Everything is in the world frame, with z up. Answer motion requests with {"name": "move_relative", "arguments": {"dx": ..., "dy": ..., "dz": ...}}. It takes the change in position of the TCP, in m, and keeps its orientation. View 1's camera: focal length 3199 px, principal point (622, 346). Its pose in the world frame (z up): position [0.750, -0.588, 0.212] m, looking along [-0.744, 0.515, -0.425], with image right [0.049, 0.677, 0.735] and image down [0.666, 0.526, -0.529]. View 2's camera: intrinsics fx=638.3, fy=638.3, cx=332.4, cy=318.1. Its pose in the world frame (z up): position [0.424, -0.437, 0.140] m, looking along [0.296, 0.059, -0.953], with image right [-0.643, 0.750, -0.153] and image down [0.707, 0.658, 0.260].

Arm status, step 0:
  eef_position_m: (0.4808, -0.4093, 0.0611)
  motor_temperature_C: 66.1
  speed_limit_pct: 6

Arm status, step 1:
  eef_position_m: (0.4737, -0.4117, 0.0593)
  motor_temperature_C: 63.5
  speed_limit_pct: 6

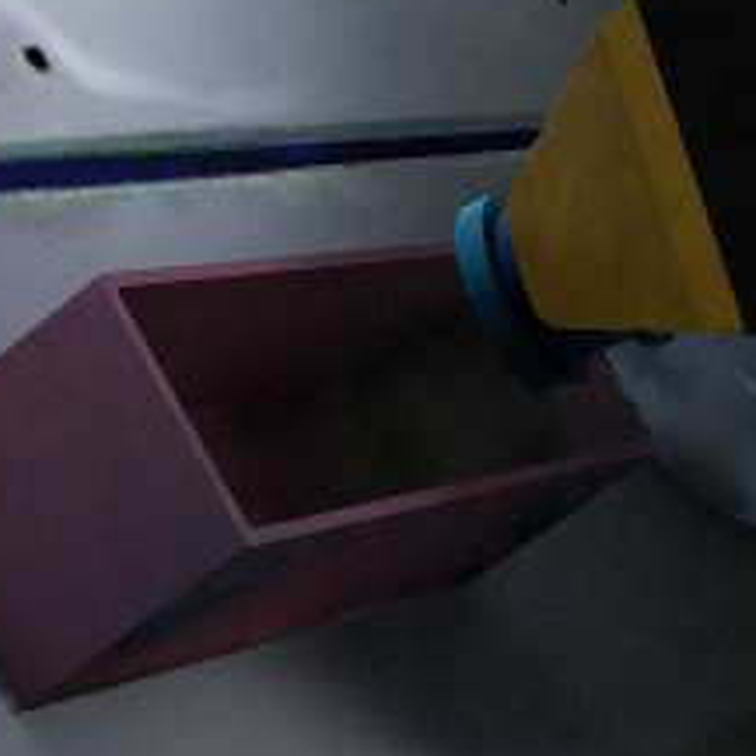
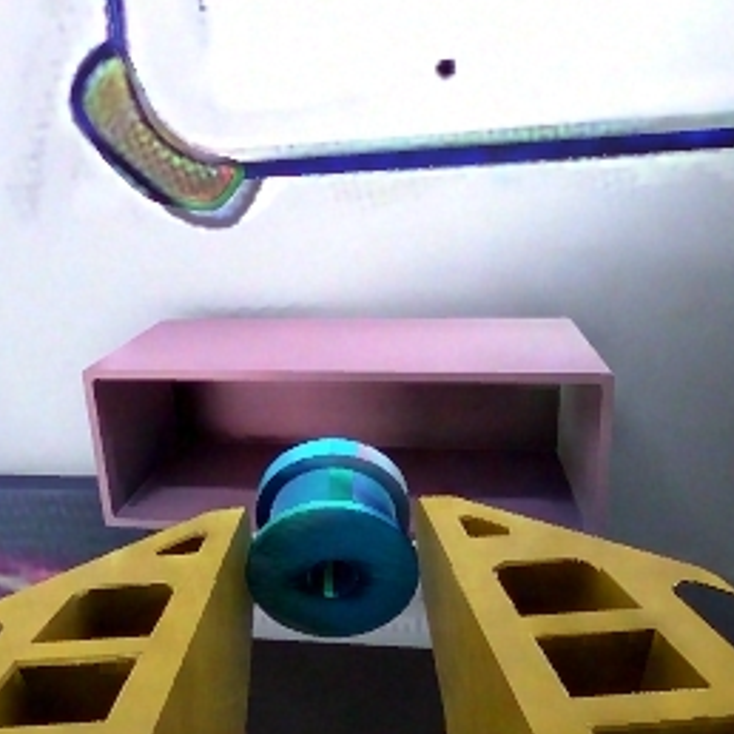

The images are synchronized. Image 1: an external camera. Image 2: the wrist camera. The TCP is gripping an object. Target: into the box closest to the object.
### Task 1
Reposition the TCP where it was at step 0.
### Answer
{"name": "move_relative", "arguments": {"dx": 0.0071, "dy": 0.0024, "dz": 0.0018}}
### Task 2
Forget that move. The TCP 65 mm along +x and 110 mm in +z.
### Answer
{"name": "move_relative", "arguments": {"dx": 0.0650, "dy": 0.0000, "dz": 0.1100}}
